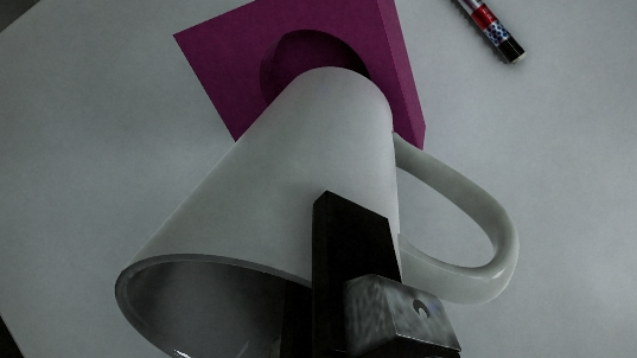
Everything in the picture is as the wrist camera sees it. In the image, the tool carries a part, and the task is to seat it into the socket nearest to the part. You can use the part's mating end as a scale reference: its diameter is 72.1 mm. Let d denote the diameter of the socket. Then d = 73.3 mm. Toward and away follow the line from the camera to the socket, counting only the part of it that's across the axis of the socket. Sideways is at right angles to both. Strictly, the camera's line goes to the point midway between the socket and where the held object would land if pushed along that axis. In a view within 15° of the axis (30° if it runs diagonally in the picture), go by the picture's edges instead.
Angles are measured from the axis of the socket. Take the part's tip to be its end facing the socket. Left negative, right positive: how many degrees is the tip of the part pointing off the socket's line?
-6°
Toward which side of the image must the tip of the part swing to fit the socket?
Right
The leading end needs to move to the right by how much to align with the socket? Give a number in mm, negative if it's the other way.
-21
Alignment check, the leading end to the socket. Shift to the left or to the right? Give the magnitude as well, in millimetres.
Left, 21 mm
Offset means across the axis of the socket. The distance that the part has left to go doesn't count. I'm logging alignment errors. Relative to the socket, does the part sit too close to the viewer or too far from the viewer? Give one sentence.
It sits too far from the viewer.
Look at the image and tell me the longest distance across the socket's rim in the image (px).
122 px
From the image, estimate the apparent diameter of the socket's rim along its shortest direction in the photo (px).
103 px
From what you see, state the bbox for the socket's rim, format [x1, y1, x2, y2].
[259, 29, 373, 141]
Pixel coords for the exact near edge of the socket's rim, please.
(345, 42)
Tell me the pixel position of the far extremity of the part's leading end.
(308, 156)
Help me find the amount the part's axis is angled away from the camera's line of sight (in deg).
33 deg
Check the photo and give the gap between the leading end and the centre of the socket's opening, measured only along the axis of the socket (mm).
7 mm
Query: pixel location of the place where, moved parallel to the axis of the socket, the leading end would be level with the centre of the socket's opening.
(337, 115)
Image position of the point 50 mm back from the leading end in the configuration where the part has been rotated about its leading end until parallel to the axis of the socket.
(305, 171)
